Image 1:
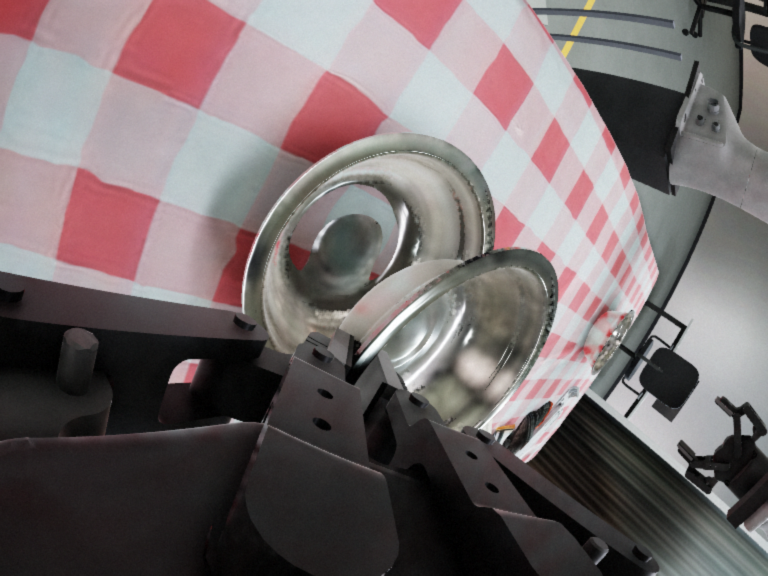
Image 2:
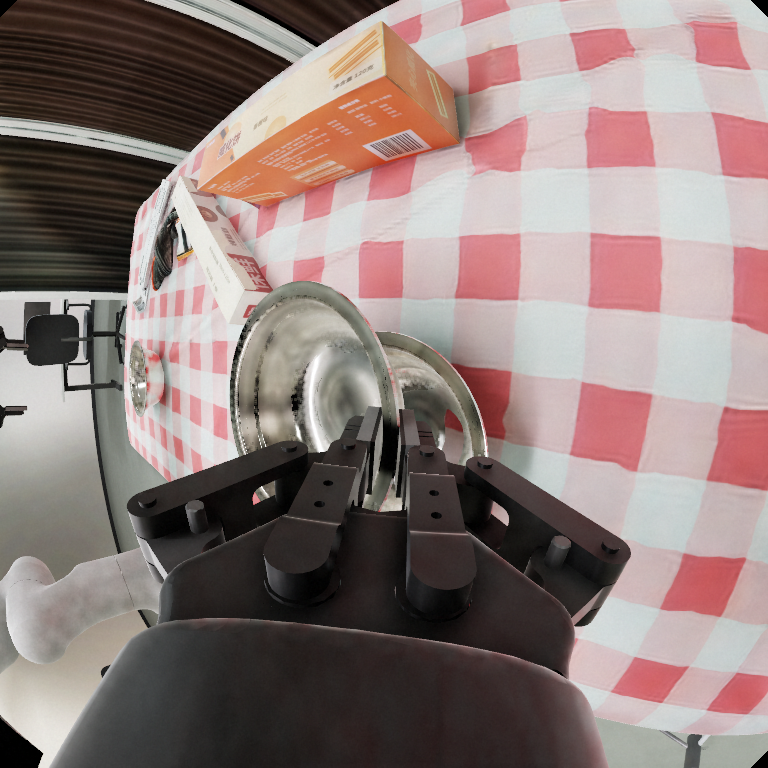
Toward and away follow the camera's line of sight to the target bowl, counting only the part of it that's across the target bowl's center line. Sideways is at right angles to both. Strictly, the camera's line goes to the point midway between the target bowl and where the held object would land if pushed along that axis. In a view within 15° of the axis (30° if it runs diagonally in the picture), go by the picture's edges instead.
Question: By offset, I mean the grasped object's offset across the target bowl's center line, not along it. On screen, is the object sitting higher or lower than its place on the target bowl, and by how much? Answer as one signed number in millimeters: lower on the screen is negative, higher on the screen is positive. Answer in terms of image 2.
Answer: +27 mm
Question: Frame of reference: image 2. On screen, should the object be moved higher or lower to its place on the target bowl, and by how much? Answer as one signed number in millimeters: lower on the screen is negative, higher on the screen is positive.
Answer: -27 mm
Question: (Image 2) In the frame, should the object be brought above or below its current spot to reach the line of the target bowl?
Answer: Below
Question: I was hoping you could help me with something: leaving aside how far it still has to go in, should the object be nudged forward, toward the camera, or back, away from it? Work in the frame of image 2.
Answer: forward
